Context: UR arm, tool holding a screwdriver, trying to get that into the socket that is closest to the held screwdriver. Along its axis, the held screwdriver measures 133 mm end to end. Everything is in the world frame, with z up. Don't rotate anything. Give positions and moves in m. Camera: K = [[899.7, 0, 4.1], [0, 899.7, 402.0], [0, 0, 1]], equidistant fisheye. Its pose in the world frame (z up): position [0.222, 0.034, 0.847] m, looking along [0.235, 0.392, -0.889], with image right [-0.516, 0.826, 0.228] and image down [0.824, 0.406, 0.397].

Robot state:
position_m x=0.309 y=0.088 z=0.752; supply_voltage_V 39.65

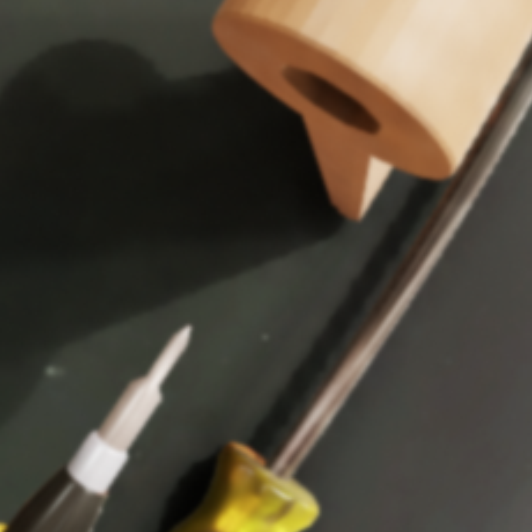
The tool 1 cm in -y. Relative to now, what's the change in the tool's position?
x=0.000 y=-0.010 z=0.000

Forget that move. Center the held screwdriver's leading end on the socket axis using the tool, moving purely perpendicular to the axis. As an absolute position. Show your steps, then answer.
Now at x=0.309 y=0.088 z=0.752
Move by x=0.000 y=0.001 z=-0.002
x: 0.309 + 0.000 = 0.309
y: 0.088 + 0.001 = 0.089
z: 0.752 - 0.002 = 0.750
=> x=0.309 y=0.089 z=0.750
